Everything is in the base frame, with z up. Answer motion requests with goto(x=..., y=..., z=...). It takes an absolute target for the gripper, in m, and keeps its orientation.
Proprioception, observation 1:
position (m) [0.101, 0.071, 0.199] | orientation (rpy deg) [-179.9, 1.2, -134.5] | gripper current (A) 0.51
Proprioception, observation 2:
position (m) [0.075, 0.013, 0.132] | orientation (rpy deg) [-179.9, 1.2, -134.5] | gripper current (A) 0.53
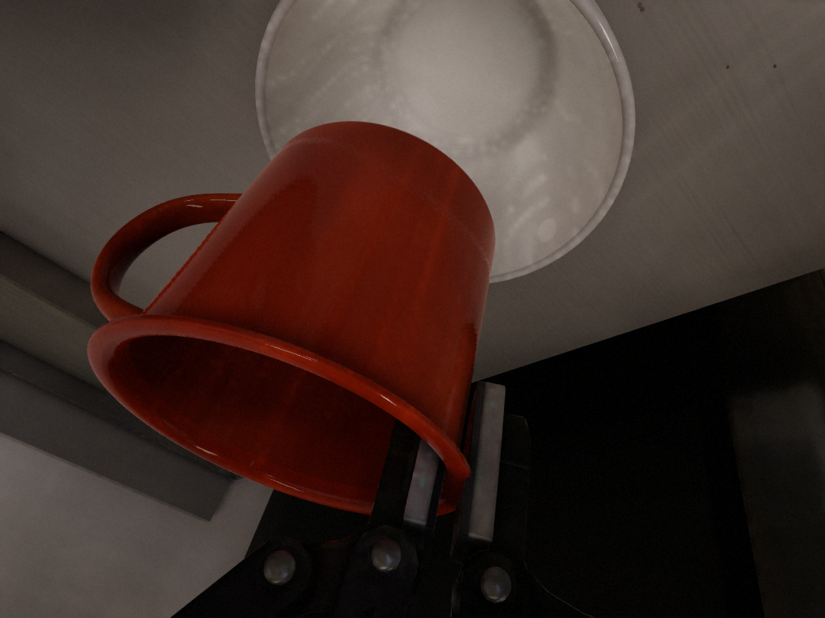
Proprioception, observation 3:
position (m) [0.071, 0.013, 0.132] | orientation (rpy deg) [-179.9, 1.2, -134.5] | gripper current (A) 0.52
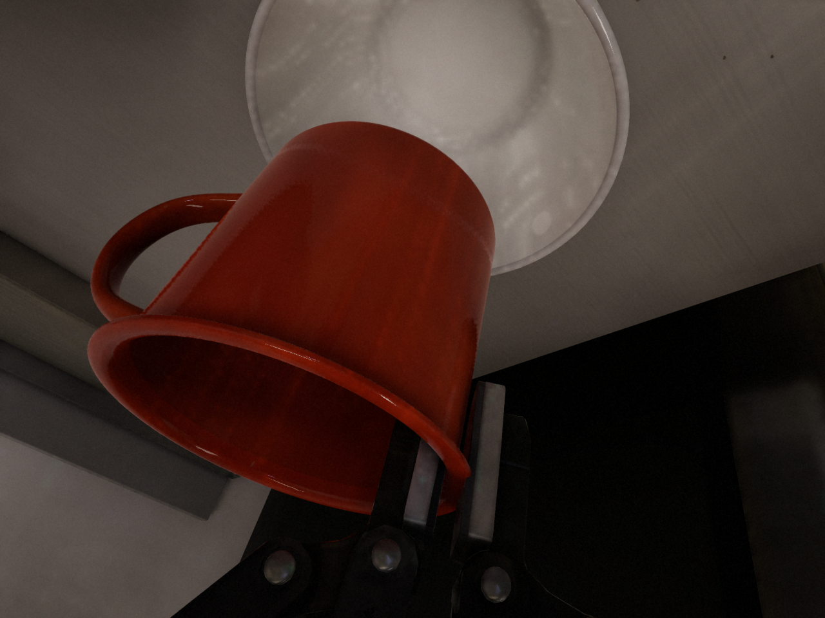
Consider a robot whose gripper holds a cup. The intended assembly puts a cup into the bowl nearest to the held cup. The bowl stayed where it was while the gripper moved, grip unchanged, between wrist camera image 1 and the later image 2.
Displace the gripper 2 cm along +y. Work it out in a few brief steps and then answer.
Now at [0.071, 0.013, 0.132]
Move by [0.000, 0.020, 0.000]
x: 0.071 + 0.000 = 0.071
y: 0.013 + 0.020 = 0.033
z: 0.132 + 0.000 = 0.132
Answer: goto(x=0.071, y=0.033, z=0.132)
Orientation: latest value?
[-179.9, 1.2, -134.5]
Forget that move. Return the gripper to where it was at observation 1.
goto(x=0.101, y=0.071, z=0.199)
